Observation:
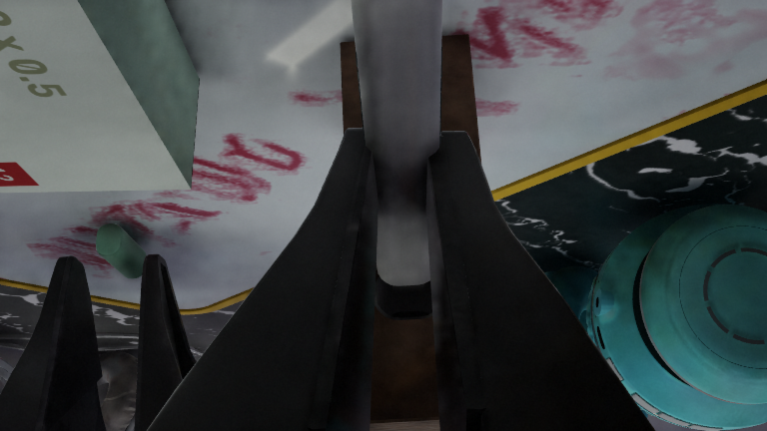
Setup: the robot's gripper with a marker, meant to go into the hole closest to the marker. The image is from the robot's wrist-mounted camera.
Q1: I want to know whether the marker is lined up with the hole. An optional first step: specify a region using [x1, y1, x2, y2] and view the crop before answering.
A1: [290, 130, 540, 380]
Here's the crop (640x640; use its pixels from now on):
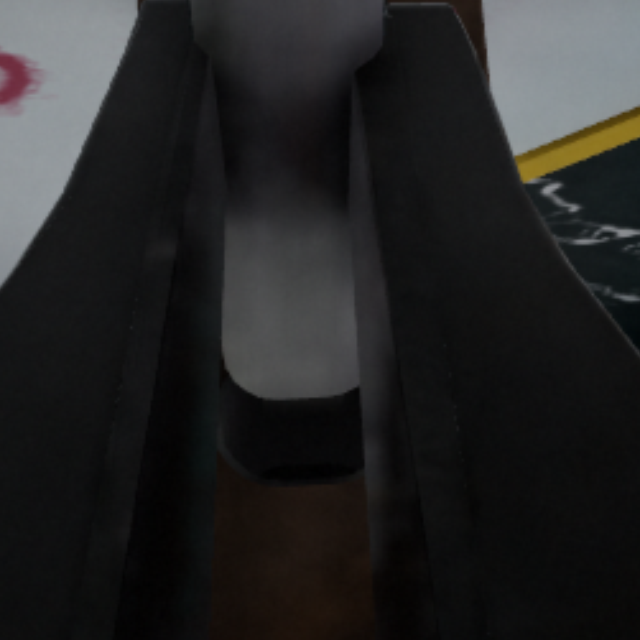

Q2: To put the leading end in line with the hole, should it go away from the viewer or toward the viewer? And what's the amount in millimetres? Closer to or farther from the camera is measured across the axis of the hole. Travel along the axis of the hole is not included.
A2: Toward, 5.3 mm

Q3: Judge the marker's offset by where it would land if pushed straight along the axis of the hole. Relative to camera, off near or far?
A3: Far

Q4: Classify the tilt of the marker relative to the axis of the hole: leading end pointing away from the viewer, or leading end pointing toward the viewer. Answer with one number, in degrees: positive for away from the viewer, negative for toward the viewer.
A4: -12

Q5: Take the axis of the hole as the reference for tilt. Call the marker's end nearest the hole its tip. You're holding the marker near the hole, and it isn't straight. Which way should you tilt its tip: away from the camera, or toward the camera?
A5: away

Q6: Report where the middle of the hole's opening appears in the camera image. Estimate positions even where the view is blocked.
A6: (305, 416)

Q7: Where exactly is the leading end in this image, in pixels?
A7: (300, 353)

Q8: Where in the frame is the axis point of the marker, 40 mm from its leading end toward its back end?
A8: (289, 79)

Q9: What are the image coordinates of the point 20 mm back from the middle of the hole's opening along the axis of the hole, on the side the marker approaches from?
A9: (302, 344)

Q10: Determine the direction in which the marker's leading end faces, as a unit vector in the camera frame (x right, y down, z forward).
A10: [0.04, 0.54, 0.84]

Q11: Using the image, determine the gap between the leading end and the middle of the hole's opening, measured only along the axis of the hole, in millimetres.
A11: 1.2 mm

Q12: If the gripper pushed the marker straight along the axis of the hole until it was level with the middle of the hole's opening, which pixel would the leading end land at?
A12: (300, 358)

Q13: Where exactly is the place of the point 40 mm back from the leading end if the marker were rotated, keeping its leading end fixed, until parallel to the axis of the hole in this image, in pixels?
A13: (293, 178)
